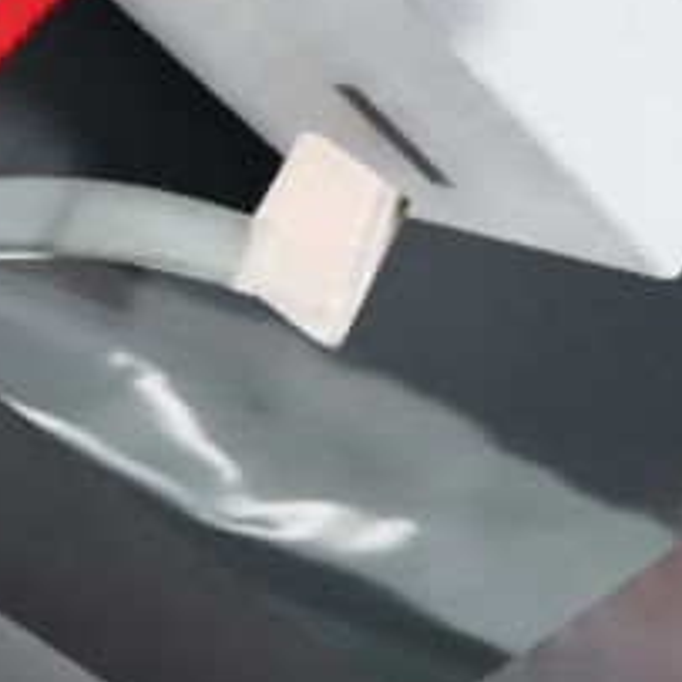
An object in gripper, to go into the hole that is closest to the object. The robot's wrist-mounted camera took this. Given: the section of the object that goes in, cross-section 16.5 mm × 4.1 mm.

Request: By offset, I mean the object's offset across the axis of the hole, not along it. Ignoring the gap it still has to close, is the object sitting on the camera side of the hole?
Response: No
